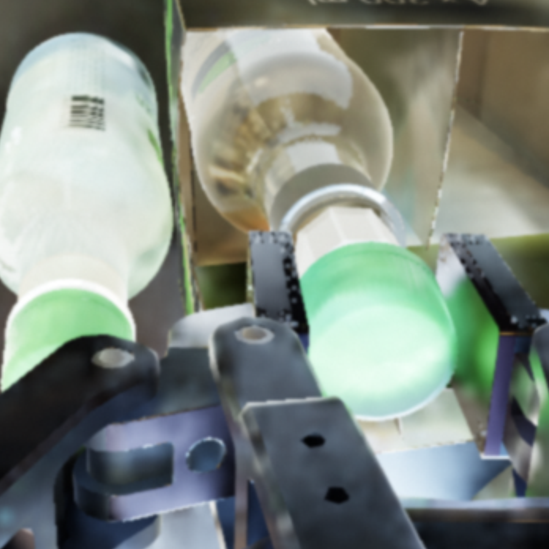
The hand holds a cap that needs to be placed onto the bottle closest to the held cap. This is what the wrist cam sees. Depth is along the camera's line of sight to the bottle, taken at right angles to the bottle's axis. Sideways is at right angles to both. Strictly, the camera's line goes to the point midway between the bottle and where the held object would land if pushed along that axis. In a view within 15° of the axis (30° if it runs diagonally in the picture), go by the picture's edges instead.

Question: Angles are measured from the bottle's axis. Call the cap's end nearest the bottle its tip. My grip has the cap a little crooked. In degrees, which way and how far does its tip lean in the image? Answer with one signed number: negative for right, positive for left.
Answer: -6°
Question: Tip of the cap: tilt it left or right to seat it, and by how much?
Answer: Left by 6°
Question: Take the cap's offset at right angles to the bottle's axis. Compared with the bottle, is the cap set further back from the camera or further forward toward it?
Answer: Further forward
